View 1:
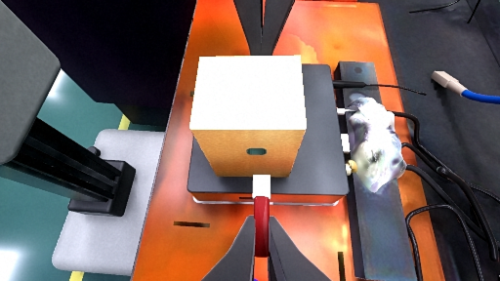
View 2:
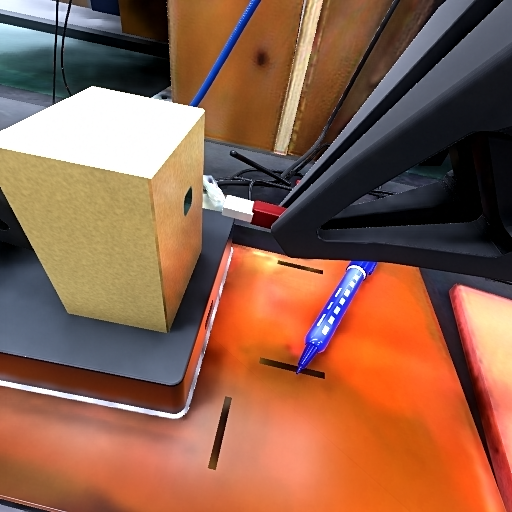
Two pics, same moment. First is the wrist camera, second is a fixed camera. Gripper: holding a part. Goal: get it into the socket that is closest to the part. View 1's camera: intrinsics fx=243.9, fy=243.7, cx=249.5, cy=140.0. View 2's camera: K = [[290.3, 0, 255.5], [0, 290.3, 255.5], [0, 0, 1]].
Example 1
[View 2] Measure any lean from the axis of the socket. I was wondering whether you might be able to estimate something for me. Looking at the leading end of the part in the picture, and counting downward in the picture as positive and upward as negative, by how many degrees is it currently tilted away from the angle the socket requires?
-3°

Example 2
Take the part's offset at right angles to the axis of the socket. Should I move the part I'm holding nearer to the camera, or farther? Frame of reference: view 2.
I should move it nearer.

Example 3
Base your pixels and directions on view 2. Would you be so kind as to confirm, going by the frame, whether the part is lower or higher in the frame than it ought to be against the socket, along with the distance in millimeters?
Higher, 1.3 mm

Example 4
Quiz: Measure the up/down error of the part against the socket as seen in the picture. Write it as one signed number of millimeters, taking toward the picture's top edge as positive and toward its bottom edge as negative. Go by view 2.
+1.3 mm

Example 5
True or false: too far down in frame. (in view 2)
False
